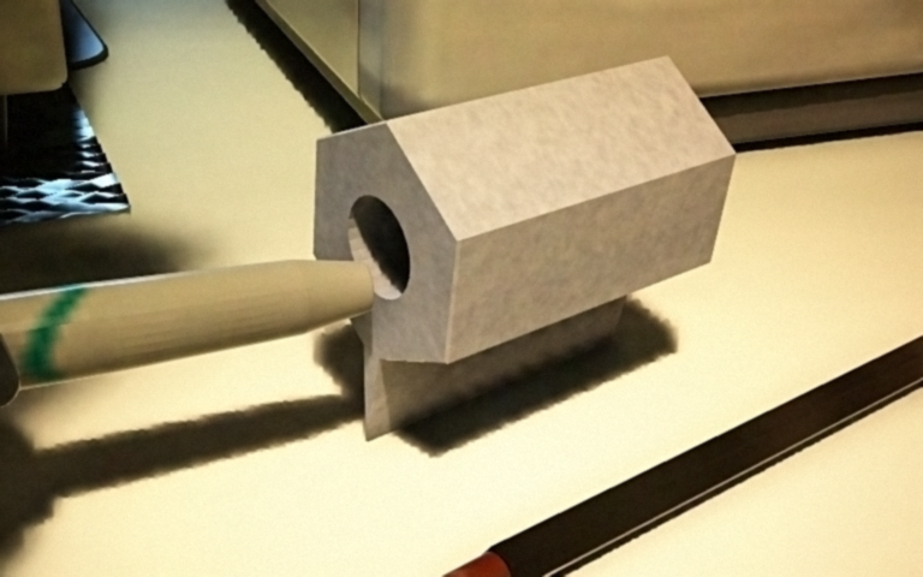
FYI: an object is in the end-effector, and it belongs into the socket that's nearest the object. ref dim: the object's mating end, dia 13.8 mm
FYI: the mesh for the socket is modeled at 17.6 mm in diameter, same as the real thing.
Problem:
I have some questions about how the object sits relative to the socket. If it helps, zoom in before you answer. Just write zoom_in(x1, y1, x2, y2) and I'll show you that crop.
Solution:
zoom_in(80, 110, 460, 490)
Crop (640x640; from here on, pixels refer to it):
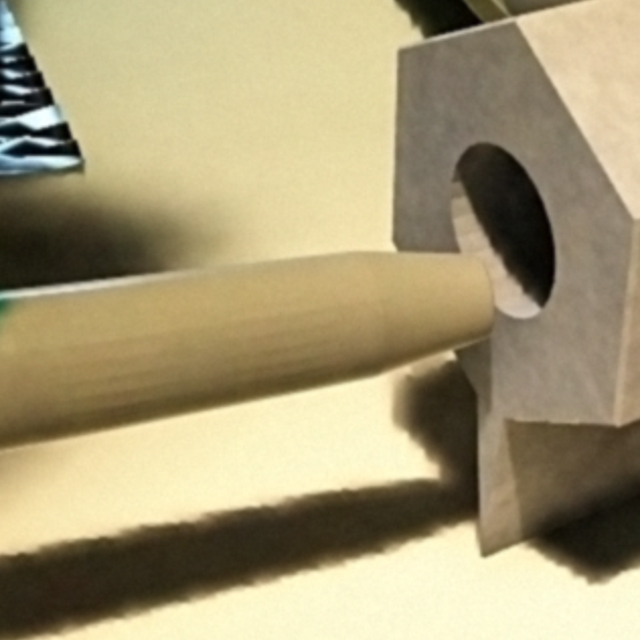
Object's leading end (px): [480, 296]
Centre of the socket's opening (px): [501, 231]
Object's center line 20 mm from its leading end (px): [282, 327]
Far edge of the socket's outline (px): [458, 245]
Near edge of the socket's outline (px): [548, 215]
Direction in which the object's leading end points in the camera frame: [0.90, -0.15, 0.41]
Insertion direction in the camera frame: [0.78, -0.27, 0.56]
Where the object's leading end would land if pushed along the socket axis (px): [499, 290]
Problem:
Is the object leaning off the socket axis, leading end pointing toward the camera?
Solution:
Yes
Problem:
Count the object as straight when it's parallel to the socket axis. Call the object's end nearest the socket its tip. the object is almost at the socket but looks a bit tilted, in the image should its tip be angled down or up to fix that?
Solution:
its tip should be angled up.
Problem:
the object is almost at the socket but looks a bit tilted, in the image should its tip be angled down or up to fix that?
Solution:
its tip should be angled up.
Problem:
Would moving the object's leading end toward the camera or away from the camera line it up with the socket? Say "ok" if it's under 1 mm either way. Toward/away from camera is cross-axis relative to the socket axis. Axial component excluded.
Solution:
Toward
